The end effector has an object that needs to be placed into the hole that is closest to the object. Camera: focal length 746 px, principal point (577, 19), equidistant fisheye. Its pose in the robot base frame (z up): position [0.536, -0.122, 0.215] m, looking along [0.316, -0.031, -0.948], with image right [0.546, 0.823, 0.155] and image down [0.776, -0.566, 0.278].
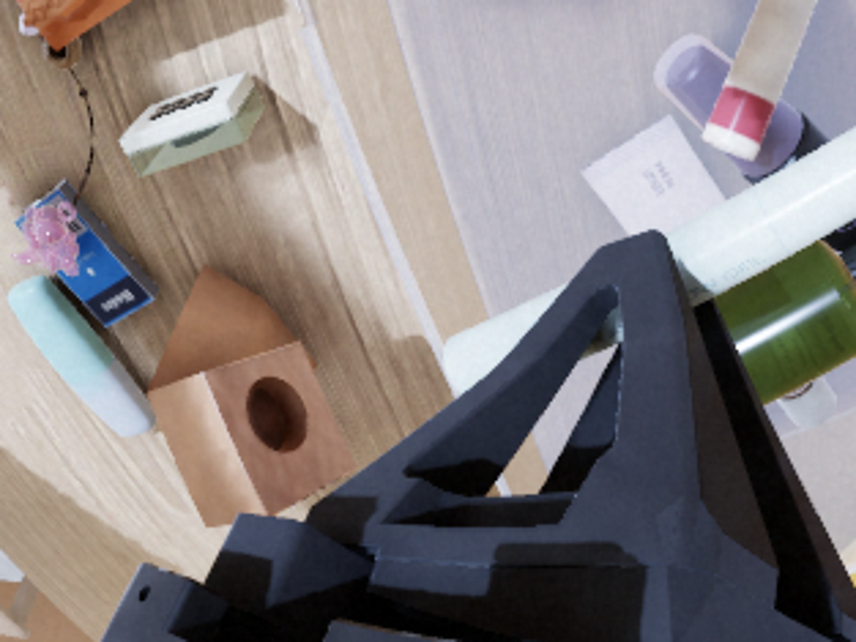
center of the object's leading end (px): (466, 369)
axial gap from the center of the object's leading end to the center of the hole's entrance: 6.26 cm

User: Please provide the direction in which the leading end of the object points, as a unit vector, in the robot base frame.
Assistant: [0.02, -0.98, -0.18]
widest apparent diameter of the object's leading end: 73 px
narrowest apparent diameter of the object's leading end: 40 px
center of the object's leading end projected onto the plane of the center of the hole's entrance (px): (284, 427)
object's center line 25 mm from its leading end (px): (560, 328)
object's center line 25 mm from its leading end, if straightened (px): (562, 334)

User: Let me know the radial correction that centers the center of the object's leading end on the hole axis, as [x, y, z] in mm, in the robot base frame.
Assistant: [-3.1, 0.5, -2.2]

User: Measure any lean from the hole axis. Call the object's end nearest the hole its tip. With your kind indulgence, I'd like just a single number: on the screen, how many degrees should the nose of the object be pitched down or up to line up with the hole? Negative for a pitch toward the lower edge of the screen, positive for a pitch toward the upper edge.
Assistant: +3°

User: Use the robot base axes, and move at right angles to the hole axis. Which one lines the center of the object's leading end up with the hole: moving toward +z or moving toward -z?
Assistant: -z
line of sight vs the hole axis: 42 degrees

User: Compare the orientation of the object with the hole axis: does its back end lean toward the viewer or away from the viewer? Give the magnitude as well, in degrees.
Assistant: 1 degree away
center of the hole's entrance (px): (278, 414)
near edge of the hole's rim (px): (249, 422)
